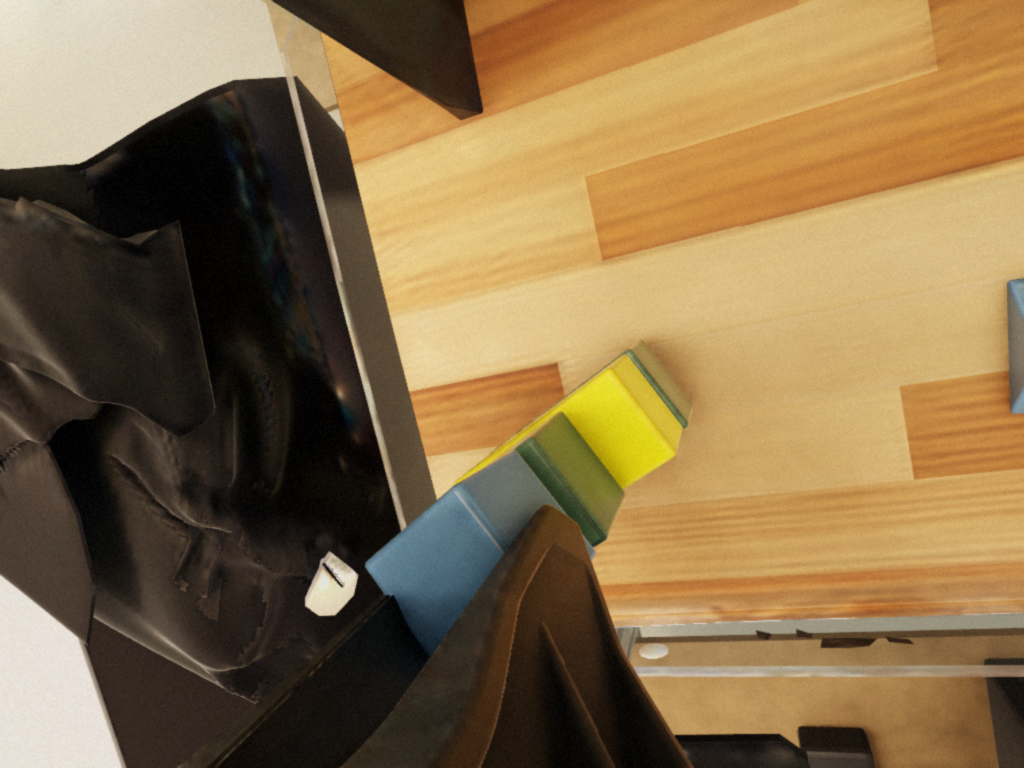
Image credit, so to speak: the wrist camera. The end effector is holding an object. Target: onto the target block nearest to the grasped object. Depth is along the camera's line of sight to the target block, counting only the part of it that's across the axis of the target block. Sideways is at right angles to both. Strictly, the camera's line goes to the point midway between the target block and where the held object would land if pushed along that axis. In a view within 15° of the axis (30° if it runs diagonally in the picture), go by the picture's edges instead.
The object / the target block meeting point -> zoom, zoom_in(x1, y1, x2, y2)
zoom_in(370, 380, 720, 730)
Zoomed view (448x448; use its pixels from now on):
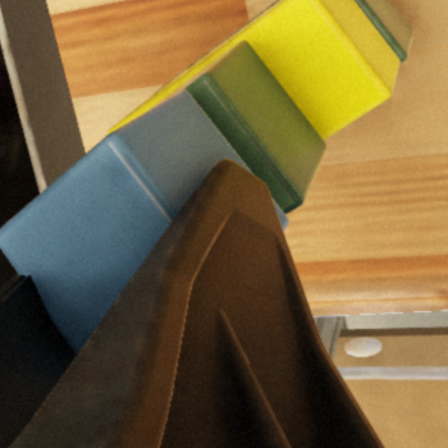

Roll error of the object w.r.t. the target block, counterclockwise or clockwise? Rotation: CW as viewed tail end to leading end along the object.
counterclockwise

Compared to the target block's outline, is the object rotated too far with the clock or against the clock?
against

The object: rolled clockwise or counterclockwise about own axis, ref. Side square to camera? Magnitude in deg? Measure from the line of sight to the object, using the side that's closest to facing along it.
4° clockwise

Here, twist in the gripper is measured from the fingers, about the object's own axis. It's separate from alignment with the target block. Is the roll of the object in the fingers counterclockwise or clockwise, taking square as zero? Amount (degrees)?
13° counterclockwise

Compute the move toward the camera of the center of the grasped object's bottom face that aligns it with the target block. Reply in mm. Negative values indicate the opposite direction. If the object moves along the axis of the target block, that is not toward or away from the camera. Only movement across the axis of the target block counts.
2

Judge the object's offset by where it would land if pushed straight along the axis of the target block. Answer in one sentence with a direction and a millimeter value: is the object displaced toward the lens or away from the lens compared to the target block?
It is displaced 2 mm away from the lens.

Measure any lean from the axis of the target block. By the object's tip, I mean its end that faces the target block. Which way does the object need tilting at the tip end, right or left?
Left

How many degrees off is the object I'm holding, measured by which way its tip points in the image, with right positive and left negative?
5°

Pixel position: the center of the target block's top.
[194, 179]

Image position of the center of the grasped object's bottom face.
[181, 197]

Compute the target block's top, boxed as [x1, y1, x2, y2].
[92, 72, 306, 279]

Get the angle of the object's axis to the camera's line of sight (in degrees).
31

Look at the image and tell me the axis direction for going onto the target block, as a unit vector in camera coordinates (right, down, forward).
[0.32, -0.19, 0.93]

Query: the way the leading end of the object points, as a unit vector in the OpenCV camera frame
[0.38, -0.13, 0.91]

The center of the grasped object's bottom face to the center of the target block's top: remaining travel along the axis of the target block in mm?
4 mm

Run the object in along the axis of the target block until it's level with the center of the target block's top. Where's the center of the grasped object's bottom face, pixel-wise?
[188, 188]

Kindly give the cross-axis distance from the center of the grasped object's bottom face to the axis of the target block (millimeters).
2
